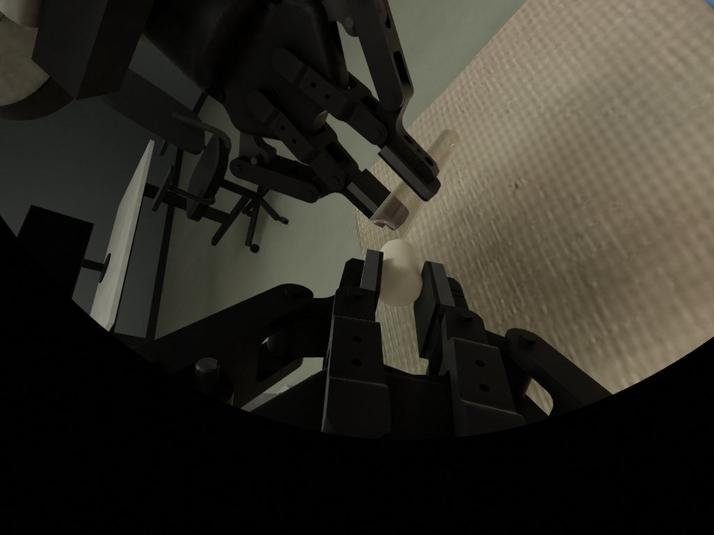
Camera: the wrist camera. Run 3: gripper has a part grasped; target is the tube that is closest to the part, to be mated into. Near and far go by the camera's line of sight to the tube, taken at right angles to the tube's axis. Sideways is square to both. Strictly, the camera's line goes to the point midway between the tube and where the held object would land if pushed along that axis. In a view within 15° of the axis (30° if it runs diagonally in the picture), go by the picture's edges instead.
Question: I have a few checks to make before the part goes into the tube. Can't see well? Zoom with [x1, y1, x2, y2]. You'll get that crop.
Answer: [340, 210, 470, 340]
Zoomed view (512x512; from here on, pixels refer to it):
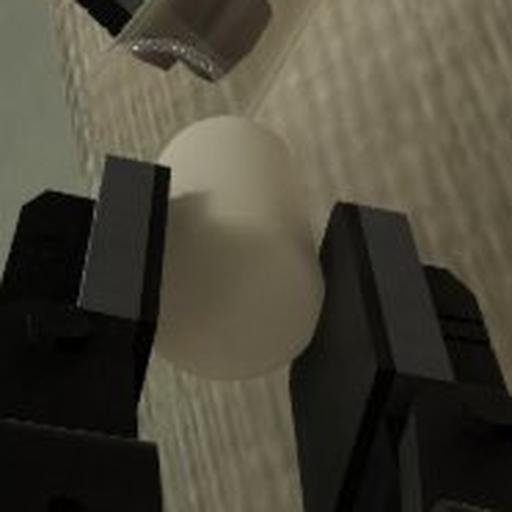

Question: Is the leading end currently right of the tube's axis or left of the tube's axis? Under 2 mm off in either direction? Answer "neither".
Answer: right

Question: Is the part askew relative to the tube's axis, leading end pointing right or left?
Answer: left

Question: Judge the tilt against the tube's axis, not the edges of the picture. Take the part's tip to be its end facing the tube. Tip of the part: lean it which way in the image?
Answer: Right

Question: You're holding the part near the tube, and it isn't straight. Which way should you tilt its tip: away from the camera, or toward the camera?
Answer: toward

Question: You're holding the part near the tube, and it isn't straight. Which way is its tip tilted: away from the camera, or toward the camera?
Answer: away
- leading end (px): [226, 178]
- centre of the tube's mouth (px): [158, 120]
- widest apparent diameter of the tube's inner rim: 149 px
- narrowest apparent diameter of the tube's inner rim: 128 px
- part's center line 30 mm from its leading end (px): [228, 304]
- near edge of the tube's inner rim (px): [192, 63]
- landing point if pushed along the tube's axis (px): [239, 156]
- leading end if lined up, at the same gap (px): [143, 141]
